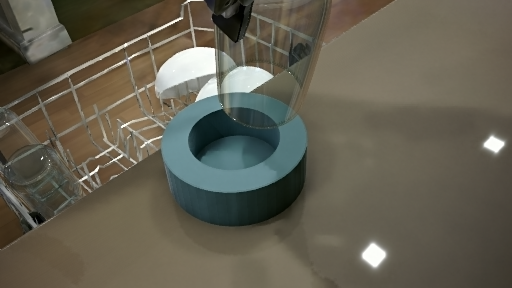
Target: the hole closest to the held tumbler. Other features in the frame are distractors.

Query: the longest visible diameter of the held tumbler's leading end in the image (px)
86 px
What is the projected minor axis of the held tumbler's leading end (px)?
67 px
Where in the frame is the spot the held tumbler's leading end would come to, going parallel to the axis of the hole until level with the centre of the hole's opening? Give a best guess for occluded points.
(262, 125)
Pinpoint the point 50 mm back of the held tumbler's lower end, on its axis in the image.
(266, 47)
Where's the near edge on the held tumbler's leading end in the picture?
(263, 129)
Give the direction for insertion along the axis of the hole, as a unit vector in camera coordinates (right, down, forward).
[0.04, 0.72, 0.69]
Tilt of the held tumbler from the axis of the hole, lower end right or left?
Left
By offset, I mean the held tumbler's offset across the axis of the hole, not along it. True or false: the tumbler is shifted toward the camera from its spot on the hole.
False
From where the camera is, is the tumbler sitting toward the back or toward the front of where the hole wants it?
back
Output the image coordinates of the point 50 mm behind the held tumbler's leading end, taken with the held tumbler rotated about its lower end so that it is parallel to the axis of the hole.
(258, 36)
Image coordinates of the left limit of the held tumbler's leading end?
(217, 94)
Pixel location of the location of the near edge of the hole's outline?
(235, 170)
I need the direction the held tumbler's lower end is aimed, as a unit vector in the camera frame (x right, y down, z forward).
[-0.07, 0.54, 0.84]
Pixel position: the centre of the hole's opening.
(234, 136)
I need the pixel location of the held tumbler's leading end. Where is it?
(261, 93)
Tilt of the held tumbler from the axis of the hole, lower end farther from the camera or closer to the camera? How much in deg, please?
Farther, 14 degrees
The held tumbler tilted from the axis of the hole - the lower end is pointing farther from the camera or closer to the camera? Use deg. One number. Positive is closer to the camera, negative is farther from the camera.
-14
